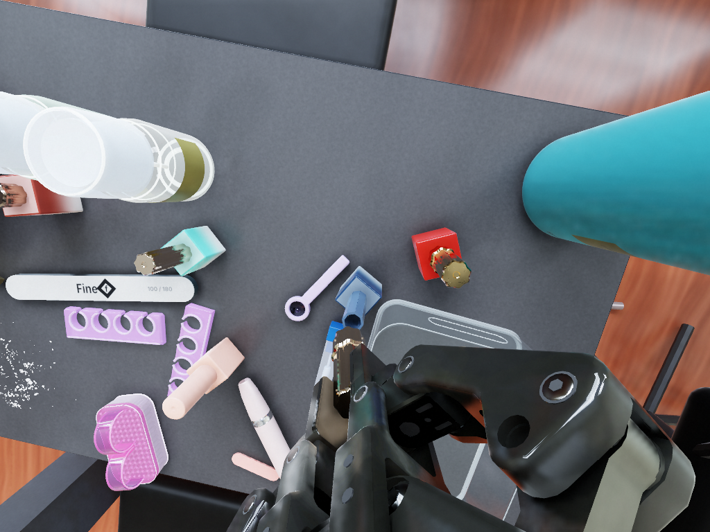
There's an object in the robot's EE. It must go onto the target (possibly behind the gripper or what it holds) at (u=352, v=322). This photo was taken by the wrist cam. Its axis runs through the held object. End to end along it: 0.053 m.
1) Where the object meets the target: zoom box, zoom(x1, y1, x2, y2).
zoom(310, 270, 410, 370)
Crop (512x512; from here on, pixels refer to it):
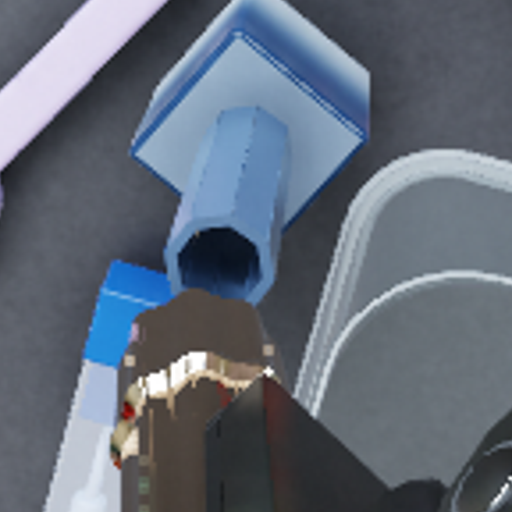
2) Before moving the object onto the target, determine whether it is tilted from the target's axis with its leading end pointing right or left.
Left
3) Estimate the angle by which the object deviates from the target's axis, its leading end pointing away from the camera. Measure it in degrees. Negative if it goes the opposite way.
-2
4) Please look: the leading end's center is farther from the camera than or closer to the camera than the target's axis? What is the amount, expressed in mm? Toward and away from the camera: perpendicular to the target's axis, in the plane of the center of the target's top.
0.3 mm closer
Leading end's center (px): x=199, y=362
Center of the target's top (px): x=219, y=266
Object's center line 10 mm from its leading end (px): x=204, y=410
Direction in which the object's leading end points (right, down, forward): [-0.06, -0.27, 0.96]
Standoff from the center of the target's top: 29.2 mm
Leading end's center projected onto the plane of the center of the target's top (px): x=222, y=264
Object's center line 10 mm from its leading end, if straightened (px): x=189, y=403
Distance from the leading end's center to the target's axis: 0.4 mm
